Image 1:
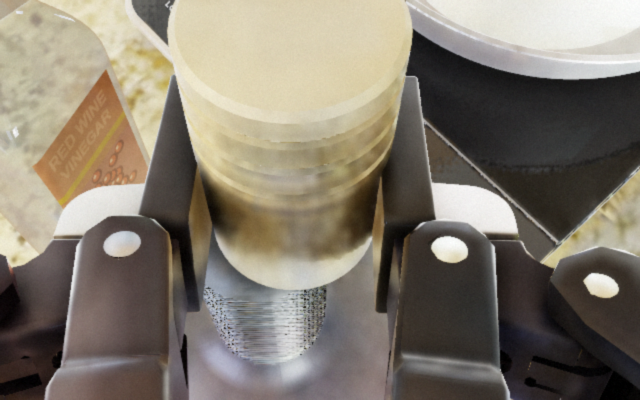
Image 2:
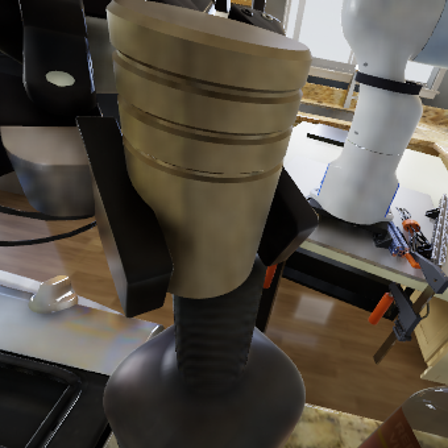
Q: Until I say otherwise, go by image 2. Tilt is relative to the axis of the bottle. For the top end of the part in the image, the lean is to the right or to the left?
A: right
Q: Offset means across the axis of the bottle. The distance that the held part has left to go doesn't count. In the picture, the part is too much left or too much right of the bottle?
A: Too much left
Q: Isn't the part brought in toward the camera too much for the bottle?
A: Yes
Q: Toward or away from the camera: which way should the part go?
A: Away from the camera
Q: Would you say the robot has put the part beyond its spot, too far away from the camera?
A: No
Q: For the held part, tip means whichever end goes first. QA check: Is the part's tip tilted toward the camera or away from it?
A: The tip is tilted 5° away from the camera.
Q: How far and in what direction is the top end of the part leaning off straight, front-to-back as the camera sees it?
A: 5° toward the camera
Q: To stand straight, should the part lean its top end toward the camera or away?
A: away
